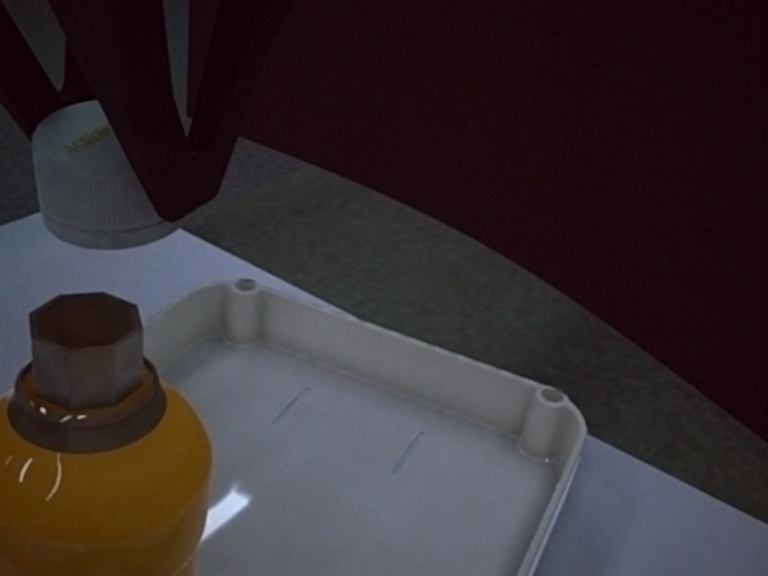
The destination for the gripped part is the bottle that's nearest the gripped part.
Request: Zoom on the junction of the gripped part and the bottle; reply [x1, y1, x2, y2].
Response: [0, 80, 400, 480]
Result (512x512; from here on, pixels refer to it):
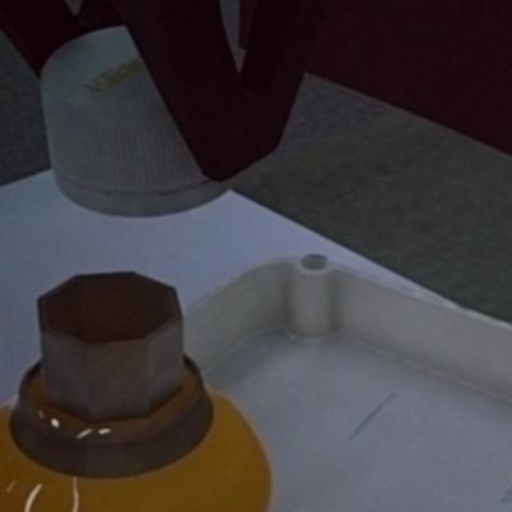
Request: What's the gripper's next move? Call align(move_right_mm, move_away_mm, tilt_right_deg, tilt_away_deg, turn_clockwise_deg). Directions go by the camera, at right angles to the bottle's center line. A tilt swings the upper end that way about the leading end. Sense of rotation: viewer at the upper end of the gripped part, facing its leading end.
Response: align(-7.4, 0.2, 5, 4, 0)
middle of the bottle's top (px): (110, 307)
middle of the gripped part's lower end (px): (151, 166)
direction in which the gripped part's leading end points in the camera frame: [-0.06, 0.80, 0.59]
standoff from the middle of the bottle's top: 28 mm
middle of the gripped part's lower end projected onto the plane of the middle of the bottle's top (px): (153, 307)
